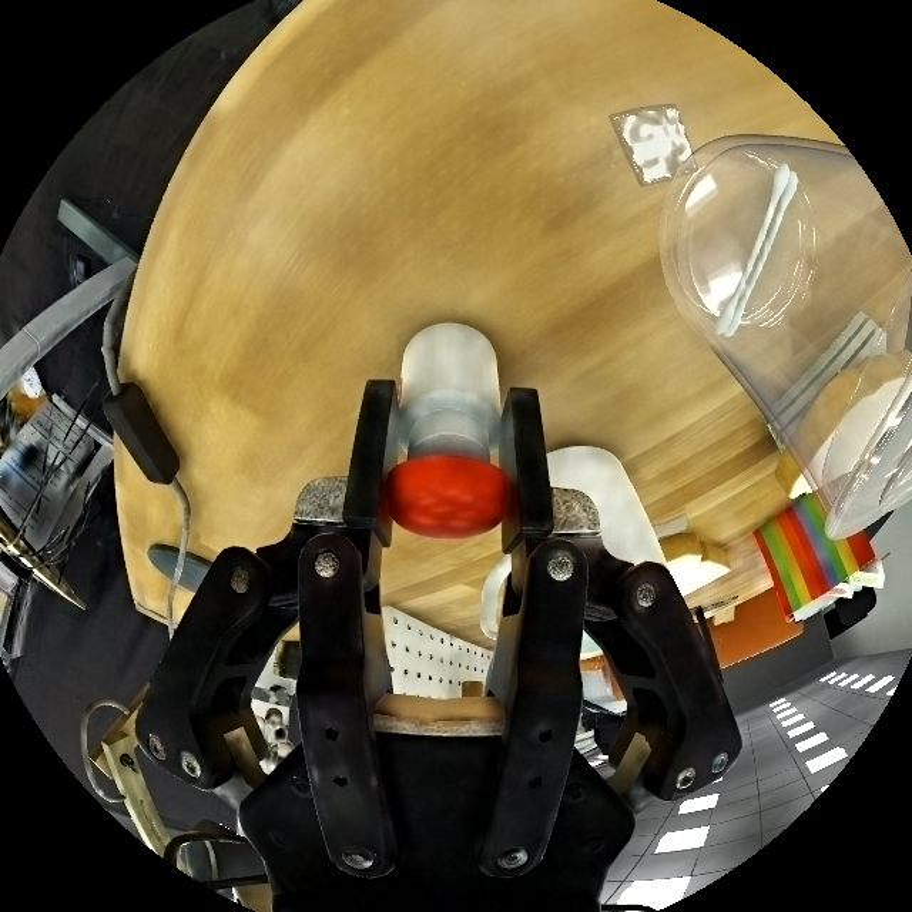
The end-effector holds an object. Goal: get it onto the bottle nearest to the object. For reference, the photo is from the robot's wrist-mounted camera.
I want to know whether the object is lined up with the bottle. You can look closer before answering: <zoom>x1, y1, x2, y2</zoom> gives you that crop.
<zoom>370, 400, 550, 580</zoom>
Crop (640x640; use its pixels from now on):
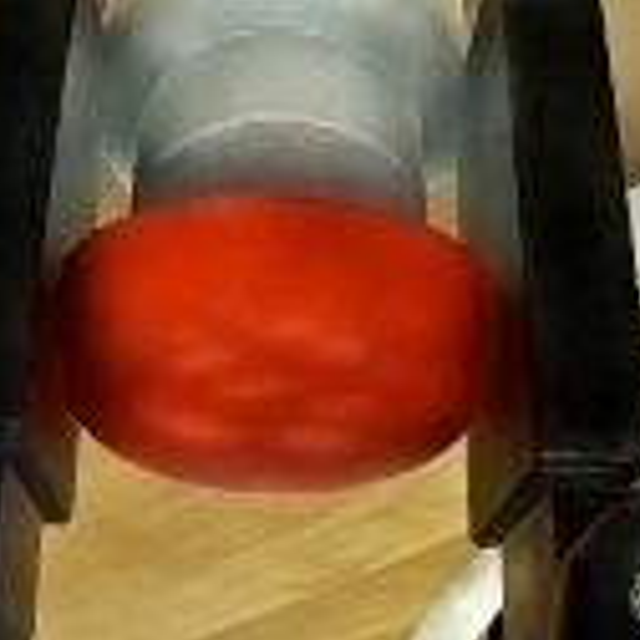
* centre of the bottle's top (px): [277, 231]
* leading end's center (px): [275, 299]
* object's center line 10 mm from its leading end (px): [271, 440]
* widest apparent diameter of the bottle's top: 298 px
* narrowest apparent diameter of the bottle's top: 198 px
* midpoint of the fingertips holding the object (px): [286, 18]
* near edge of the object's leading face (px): [275, 189]
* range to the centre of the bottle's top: 9.0 cm
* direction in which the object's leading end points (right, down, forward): [0.02, -0.87, 0.49]
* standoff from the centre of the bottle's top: 8 mm
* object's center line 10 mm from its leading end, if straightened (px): [273, 424]
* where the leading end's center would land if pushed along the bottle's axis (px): [276, 208]

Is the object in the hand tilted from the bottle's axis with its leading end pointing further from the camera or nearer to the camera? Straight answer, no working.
nearer

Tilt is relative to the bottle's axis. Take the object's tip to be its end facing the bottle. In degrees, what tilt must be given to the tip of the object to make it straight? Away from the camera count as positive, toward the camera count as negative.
+14°

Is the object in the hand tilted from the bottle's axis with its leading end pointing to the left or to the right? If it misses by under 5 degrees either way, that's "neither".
neither
